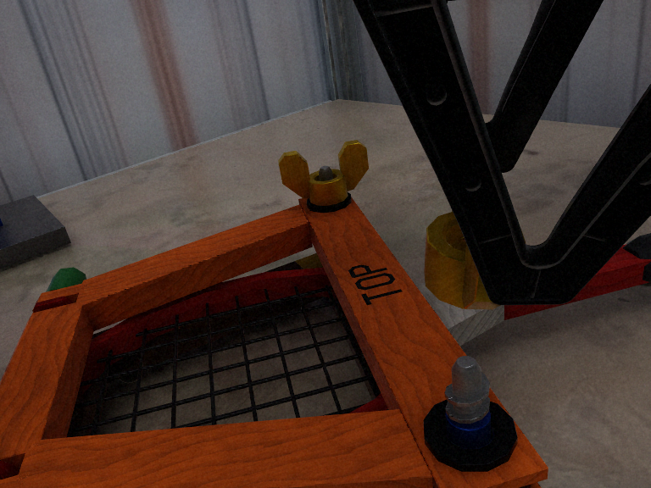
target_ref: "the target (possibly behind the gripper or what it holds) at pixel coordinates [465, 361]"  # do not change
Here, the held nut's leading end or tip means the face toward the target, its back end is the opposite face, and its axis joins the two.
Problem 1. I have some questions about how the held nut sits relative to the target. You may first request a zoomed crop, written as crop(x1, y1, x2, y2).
crop(350, 220, 550, 420)
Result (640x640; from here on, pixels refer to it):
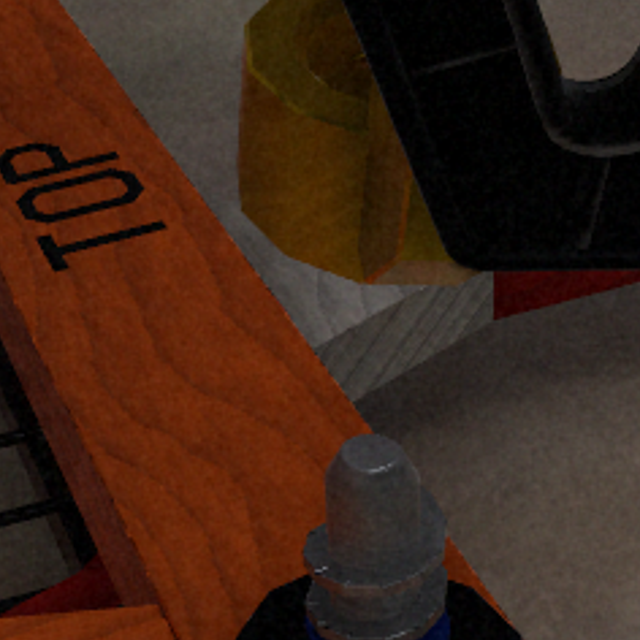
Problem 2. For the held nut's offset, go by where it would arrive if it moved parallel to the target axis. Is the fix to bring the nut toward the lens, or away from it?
Away from the lens, 0.9 mm.
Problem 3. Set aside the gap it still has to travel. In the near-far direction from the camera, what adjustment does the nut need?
Move it farther from the camera.
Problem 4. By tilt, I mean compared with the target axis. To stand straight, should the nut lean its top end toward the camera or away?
away
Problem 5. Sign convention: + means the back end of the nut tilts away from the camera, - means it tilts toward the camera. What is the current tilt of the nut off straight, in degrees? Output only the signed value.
-7
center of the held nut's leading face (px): (382, 193)
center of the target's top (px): (370, 451)
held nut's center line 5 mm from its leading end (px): (387, 142)
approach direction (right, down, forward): [0.15, 0.88, 0.44]
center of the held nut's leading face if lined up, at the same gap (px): (360, 187)
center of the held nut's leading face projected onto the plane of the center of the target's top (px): (391, 459)
